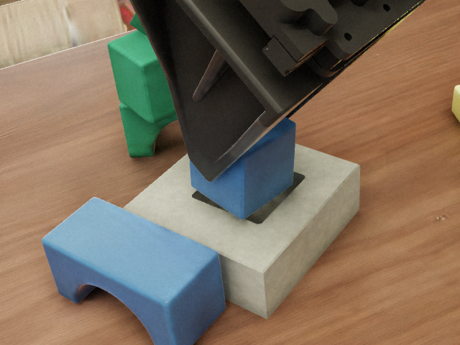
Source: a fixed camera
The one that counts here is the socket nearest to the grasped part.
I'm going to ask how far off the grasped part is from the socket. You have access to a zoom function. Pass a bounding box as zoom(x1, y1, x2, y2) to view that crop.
zoom(160, 120, 370, 330)
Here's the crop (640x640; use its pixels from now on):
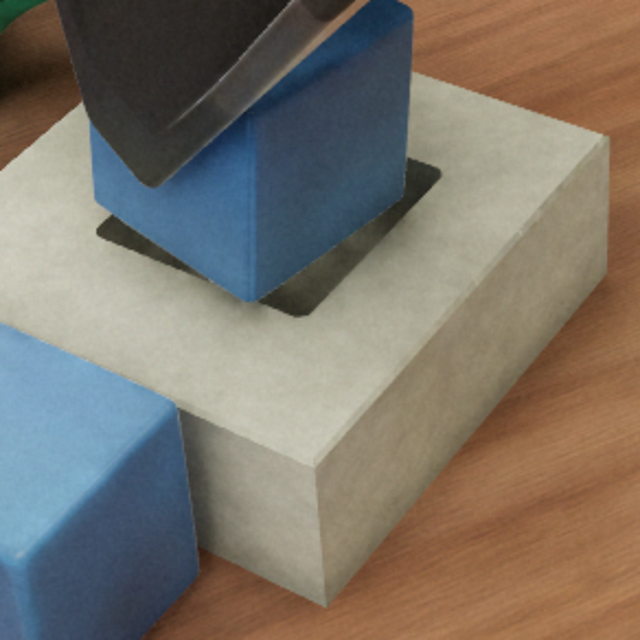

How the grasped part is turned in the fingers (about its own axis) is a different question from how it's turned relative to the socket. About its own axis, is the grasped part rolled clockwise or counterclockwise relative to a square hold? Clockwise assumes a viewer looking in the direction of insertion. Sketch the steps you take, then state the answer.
Across its leading end, its midline runs from [169, 149] to [332, 252]
Square in the fingers, that would run from [161, 155] to [340, 246]
So it's rolled about 6° clockwise
Answer: clockwise

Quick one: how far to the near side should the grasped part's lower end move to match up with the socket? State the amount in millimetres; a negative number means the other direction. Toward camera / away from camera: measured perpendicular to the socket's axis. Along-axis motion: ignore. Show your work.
Leading end at [248, 199], socket at [270, 202]
Gap along the axis ≈ 3.0 mm
Pushed straight in, it lands at [250, 218]
Its miss has a component of 14.2 px to the near side
Scale that way ≈ 4.97 px/mm
Offset = 14.2 / 4.97 = 2.9 mm
Answer: -2.9

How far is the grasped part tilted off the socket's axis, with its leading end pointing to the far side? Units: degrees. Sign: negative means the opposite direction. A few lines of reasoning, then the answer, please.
Leading end at [248, 199]
10 mm back along its center line: [248, 138]
If it were straight, that would be at [242, 137]
The difference has a component of 1.8 px to the near side
At about 4.92 px/mm, that's 1.8 / 4.92 = 0.4 mm
Its tail end leans asin(0.4 / 10) = 2° that way, so its leading end points to the far side
Answer: +2

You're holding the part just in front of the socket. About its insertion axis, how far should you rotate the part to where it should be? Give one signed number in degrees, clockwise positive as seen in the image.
-9°

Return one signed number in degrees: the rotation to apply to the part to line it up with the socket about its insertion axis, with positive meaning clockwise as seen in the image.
-9

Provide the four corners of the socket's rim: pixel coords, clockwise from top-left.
[90, 233], [240, 97], [447, 171], [303, 320]

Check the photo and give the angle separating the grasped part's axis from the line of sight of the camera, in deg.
49
